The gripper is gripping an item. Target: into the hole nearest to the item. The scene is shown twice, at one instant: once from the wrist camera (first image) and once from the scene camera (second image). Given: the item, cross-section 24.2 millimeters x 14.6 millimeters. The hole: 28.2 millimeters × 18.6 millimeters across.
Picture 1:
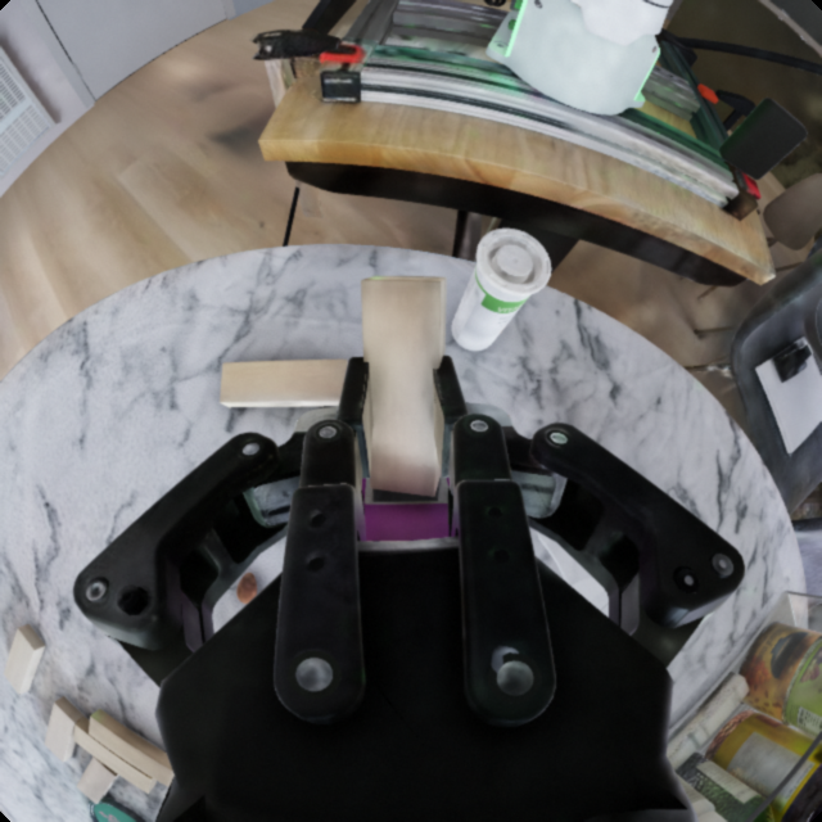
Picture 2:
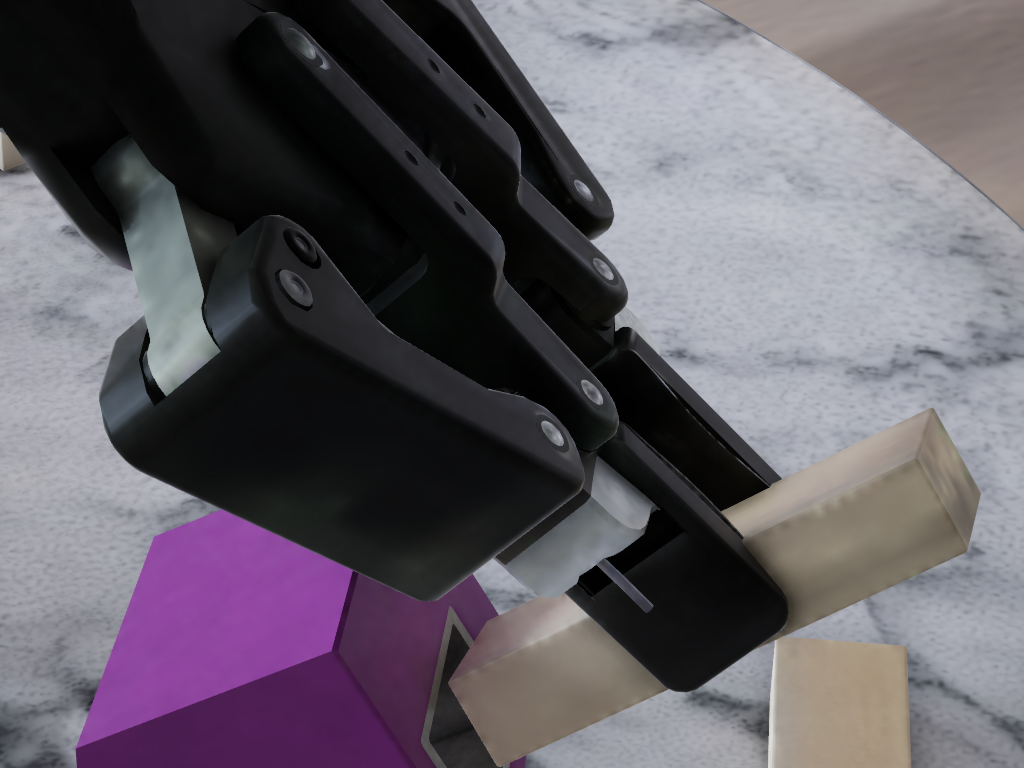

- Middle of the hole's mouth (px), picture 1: (407, 488)
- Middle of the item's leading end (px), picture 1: (406, 482)
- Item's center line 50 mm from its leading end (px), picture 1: (405, 354)
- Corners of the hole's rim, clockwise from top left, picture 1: (372, 477), (439, 476), (446, 500), (371, 501)
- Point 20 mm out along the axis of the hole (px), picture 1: (408, 442)
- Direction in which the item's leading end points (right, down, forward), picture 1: [0.00, 0.91, 0.41]
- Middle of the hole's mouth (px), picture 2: (471, 726)
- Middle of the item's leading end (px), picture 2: (491, 693)
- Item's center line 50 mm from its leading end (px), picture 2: (791, 552)
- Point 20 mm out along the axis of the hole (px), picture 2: (592, 682)
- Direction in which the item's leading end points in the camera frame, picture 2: [-0.84, 0.43, 0.33]
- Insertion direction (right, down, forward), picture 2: [-0.88, 0.36, 0.33]
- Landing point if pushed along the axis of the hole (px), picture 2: (460, 704)
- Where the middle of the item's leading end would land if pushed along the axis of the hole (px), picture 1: (405, 493)

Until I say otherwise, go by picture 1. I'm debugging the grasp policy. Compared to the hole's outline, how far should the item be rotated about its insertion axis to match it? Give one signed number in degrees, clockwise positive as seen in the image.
-16°

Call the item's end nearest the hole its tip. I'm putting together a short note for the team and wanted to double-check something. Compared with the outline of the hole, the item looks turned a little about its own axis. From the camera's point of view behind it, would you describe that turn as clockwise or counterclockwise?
Clockwise

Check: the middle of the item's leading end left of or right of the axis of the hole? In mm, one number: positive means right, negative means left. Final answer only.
-0.6

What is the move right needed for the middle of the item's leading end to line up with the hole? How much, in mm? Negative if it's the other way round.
+0.6

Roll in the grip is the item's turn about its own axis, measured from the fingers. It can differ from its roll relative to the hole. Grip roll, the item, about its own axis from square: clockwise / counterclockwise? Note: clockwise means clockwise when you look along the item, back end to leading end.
Clockwise

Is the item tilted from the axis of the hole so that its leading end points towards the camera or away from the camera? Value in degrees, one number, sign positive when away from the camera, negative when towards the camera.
+4

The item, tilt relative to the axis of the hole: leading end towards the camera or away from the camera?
Away

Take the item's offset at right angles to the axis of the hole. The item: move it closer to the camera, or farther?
Farther

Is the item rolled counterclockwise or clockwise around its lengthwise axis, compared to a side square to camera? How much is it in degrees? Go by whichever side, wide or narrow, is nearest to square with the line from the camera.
Clockwise, 13°

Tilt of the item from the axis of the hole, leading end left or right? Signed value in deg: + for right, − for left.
+1

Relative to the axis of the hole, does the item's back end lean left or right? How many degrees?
Left, 1°

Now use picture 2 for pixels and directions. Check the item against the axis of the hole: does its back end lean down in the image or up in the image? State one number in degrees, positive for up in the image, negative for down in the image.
+5

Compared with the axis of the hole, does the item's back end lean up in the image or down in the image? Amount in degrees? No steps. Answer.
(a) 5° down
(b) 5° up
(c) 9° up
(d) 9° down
b
